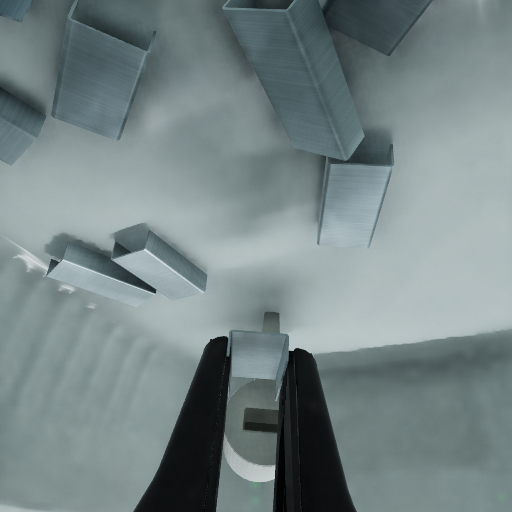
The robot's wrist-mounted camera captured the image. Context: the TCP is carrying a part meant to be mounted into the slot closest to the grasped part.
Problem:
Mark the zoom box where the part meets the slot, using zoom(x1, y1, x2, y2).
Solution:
zoom(170, 310, 300, 440)
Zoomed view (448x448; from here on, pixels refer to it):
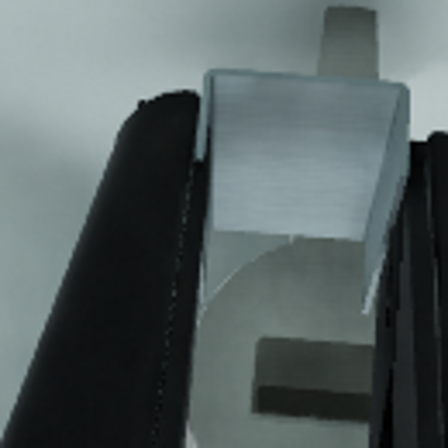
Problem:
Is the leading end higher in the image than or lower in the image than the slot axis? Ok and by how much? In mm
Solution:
higher, 2.4 mm
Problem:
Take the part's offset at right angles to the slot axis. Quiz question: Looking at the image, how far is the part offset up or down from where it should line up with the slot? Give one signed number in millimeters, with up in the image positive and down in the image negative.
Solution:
+2.4 mm
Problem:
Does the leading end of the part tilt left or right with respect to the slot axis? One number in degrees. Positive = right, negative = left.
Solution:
0.7
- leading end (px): (285, 267)
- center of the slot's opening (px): (330, 380)
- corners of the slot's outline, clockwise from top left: (256, 335), (409, 348), (406, 426), (250, 413)
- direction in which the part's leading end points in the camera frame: [-0.05, 0.53, 0.84]
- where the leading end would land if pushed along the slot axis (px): (271, 351)
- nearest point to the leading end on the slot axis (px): (355, 300)
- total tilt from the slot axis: 0.8°
